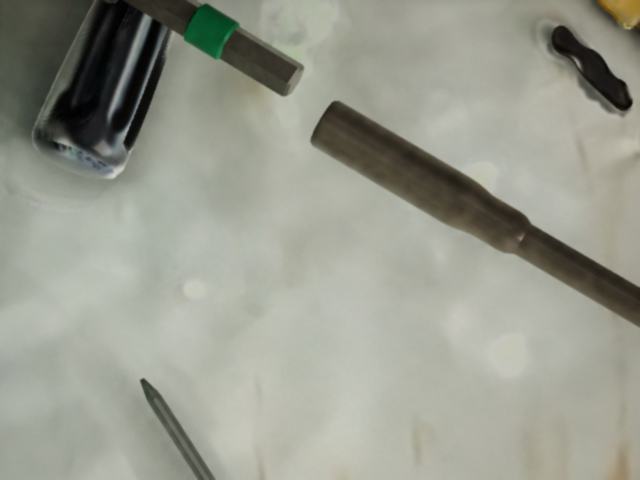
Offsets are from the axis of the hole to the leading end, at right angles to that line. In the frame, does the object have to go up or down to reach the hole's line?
It has to go down in the frame.

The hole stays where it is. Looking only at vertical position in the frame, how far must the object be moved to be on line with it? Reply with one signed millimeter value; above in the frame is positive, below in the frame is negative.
-4.8 mm

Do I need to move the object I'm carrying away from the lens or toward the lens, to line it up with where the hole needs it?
I need to move it toward the lens.
